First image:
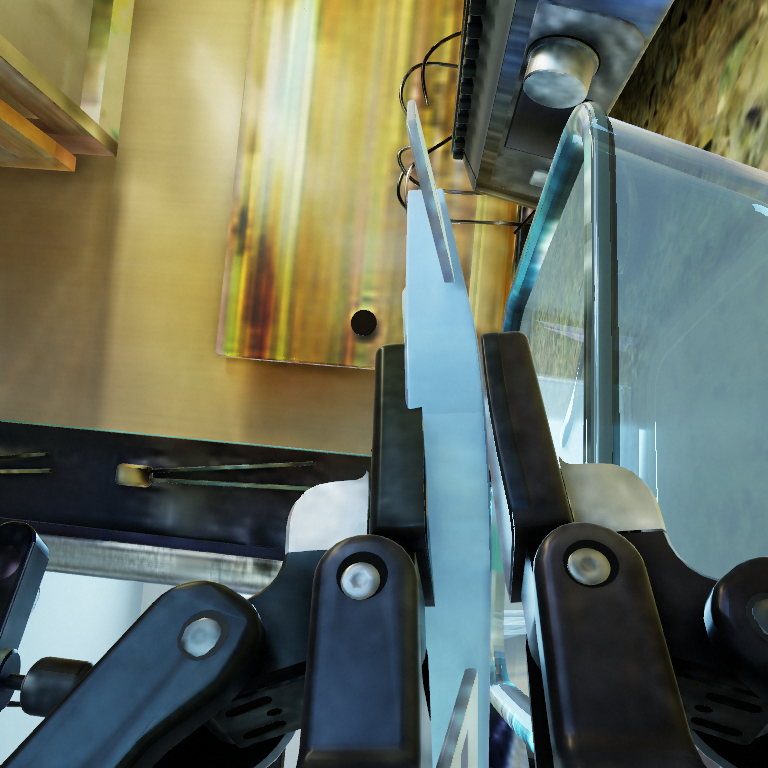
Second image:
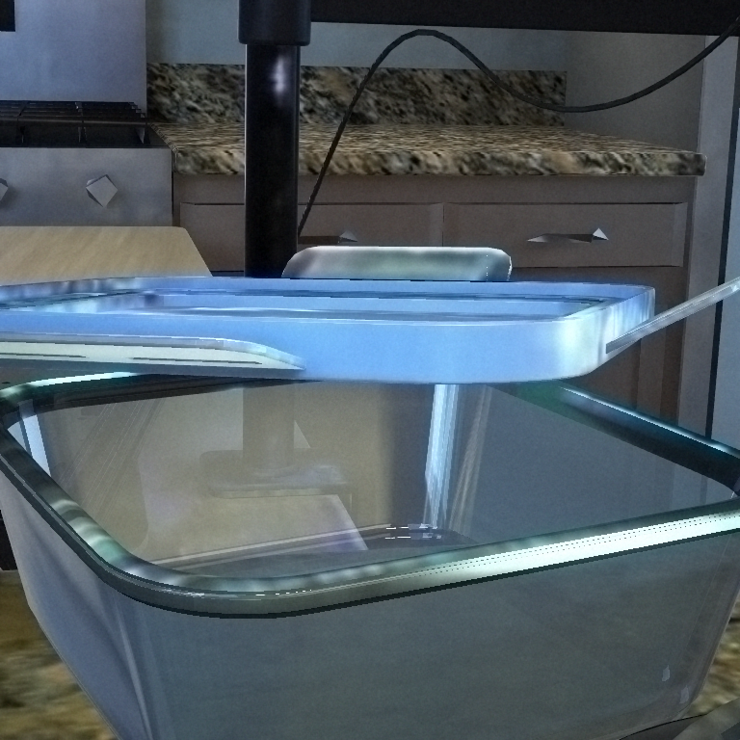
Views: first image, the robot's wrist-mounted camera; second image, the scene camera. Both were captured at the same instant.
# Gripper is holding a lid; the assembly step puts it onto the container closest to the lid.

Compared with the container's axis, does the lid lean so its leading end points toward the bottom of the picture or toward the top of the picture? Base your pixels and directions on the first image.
up

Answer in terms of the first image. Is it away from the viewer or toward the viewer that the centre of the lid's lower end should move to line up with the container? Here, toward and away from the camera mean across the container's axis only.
away

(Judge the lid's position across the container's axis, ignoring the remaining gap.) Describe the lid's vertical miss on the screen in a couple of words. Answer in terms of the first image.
Too far down

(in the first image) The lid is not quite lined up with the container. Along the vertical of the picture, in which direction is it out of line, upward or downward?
Downward

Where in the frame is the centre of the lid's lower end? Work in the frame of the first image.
(458, 508)

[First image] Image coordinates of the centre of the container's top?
(520, 446)

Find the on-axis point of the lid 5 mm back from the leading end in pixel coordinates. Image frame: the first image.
(441, 509)

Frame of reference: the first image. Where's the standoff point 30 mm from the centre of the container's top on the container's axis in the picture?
(428, 437)

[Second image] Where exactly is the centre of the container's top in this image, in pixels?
(352, 431)

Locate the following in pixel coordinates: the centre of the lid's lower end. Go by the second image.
(283, 338)

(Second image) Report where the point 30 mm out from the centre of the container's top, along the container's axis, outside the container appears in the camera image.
(355, 311)

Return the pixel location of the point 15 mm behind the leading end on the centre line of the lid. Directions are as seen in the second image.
(283, 278)

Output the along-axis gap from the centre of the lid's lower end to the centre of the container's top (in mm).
19.3

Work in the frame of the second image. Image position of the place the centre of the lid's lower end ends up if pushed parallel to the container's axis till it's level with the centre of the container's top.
(282, 412)

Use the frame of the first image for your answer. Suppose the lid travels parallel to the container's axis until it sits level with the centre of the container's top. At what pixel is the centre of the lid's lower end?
(522, 515)

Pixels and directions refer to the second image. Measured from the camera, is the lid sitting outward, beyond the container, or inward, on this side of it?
Outward

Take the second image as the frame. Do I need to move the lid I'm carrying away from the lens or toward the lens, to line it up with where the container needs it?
I need to move it toward the lens.
